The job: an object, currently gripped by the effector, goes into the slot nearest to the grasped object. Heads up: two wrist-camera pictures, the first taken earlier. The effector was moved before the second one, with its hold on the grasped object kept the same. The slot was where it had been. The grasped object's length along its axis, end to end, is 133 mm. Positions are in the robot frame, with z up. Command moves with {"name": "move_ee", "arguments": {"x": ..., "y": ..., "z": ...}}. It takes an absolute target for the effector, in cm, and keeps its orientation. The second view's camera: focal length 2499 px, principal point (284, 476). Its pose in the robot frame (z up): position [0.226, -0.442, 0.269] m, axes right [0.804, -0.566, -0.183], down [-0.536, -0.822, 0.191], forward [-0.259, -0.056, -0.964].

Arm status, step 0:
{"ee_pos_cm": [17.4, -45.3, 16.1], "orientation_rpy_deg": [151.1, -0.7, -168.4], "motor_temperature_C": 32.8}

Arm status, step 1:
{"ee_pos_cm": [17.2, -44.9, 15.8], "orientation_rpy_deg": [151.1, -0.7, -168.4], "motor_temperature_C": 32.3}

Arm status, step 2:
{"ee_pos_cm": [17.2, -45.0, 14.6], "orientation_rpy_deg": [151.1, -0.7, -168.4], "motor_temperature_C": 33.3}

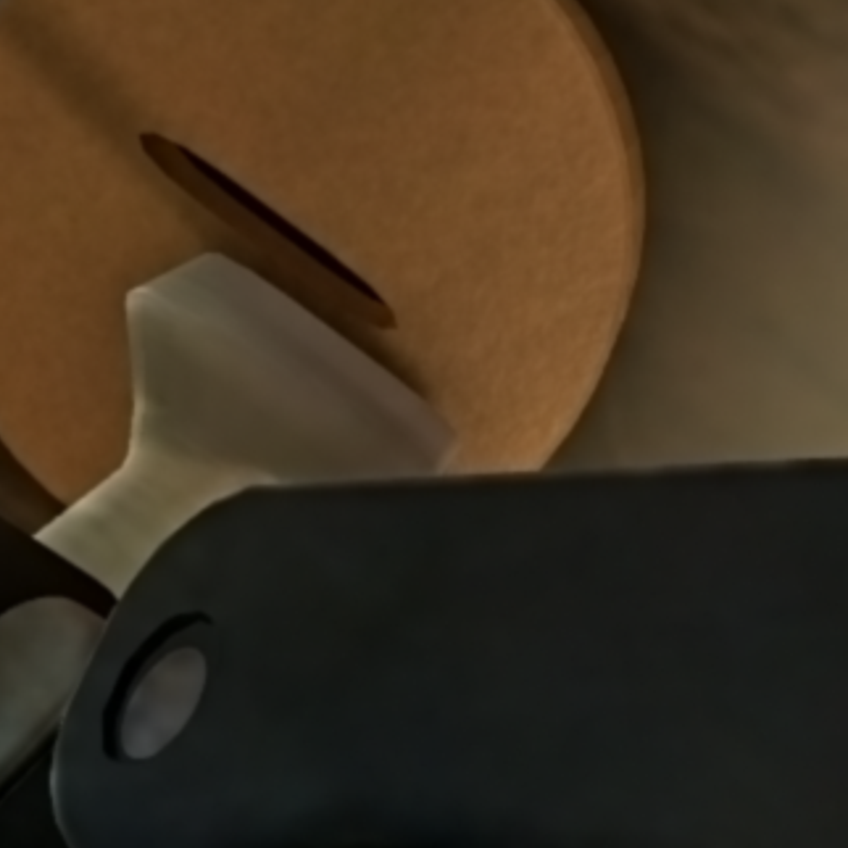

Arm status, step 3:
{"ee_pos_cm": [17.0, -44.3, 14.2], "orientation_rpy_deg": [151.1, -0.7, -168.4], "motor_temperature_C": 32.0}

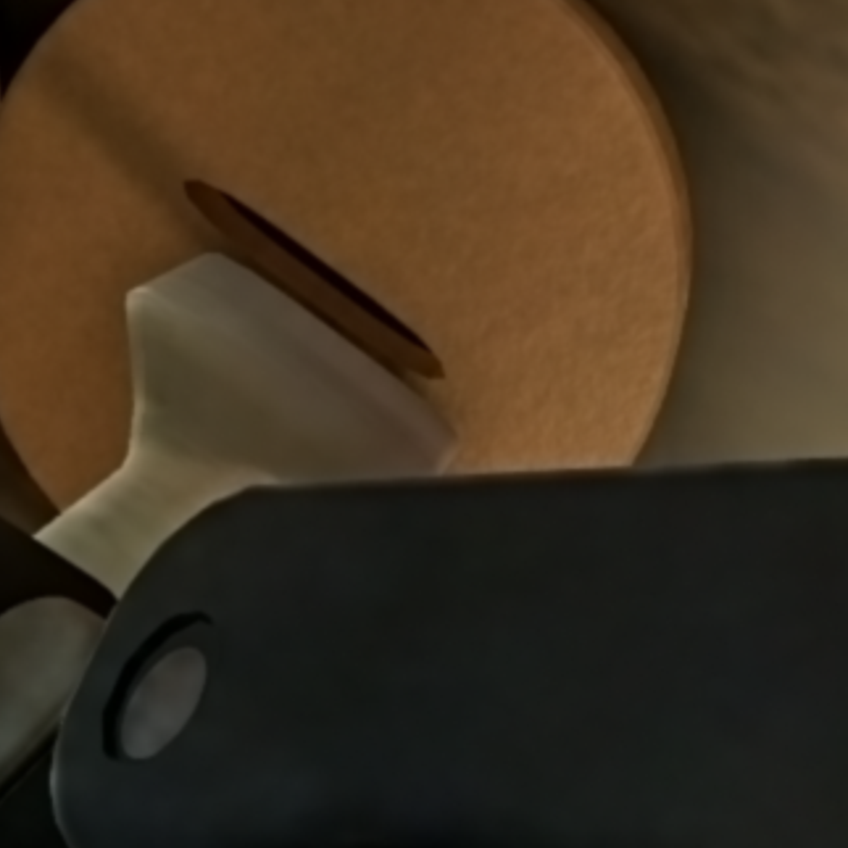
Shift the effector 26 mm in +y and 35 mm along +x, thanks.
{"name": "move_ee", "arguments": {"x": 20.5, "y": -41.7, "z": 14.2}}
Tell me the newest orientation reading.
[151.1, -0.7, -168.4]
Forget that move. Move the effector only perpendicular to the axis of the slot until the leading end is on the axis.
{"name": "move_ee", "arguments": {"x": 17.2, "y": -43.6, "z": 14.2}}
